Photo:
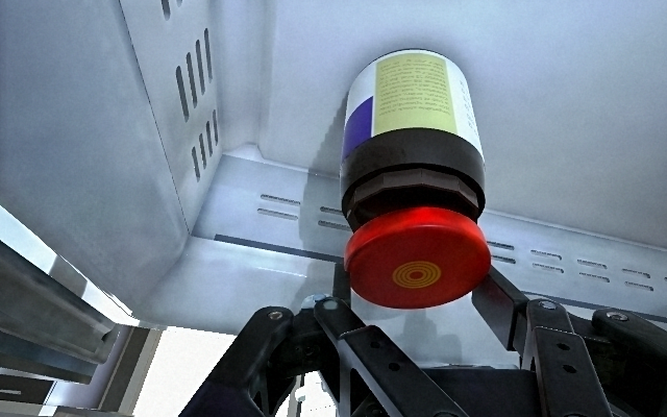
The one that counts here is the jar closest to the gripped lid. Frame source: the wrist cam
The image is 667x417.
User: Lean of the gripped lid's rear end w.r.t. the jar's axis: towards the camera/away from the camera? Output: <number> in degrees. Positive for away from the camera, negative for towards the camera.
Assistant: -11
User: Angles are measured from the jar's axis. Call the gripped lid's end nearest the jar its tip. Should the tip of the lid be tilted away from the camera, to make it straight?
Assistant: No
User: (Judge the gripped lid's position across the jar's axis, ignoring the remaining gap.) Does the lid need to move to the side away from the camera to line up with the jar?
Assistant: No
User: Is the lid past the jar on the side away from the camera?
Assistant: Yes
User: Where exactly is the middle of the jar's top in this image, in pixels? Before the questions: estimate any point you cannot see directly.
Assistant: (410, 223)
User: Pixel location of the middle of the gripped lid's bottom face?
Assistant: (412, 255)
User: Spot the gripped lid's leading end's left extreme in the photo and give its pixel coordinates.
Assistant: (345, 261)
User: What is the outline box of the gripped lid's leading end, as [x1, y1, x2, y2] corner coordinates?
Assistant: [344, 206, 484, 292]
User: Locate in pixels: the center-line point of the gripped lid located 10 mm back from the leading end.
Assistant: (416, 273)
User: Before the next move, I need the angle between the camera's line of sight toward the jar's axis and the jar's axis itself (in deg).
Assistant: 58°
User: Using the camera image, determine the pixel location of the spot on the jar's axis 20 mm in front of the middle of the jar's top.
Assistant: (412, 264)
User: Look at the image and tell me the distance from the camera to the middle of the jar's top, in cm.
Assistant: 15.0 cm
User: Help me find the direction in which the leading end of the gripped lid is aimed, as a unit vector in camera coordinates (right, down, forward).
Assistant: [0.02, -0.70, 0.72]
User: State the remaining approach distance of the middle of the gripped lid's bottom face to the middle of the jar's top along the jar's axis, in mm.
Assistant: 9 mm
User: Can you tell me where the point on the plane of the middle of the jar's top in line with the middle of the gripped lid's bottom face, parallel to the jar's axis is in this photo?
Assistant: (412, 238)
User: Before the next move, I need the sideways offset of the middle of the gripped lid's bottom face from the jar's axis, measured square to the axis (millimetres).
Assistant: 14 mm
